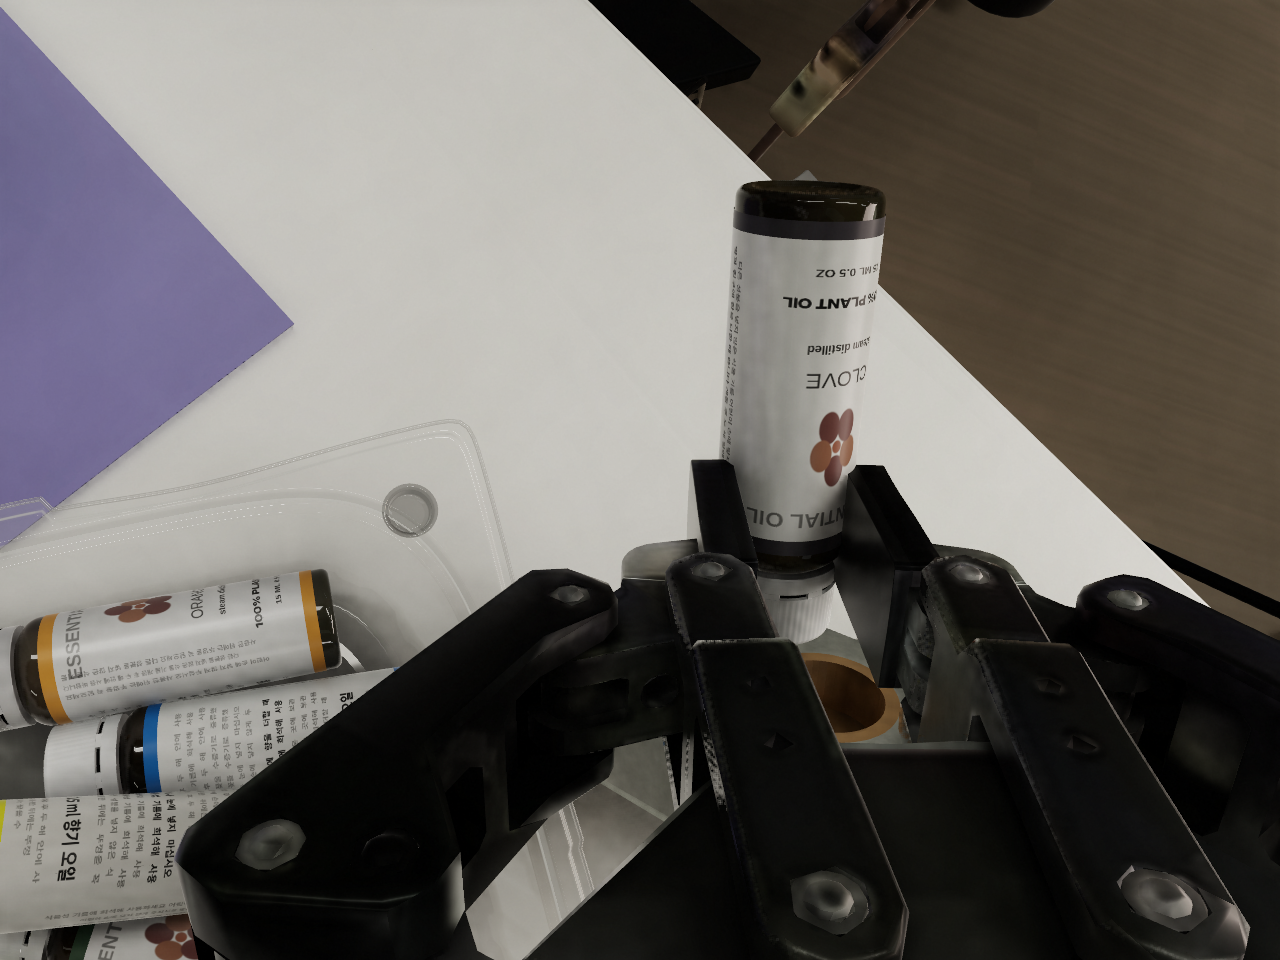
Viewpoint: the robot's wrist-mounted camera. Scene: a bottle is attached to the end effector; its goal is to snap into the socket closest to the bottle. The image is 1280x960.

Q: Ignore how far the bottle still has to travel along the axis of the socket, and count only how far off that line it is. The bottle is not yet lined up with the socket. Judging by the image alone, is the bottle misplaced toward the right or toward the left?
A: Toward the left

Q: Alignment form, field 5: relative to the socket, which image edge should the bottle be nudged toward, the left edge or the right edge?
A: Right edge

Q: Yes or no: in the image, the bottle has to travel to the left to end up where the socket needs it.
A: No

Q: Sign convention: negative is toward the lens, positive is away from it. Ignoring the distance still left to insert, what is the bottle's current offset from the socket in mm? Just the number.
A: -9.9
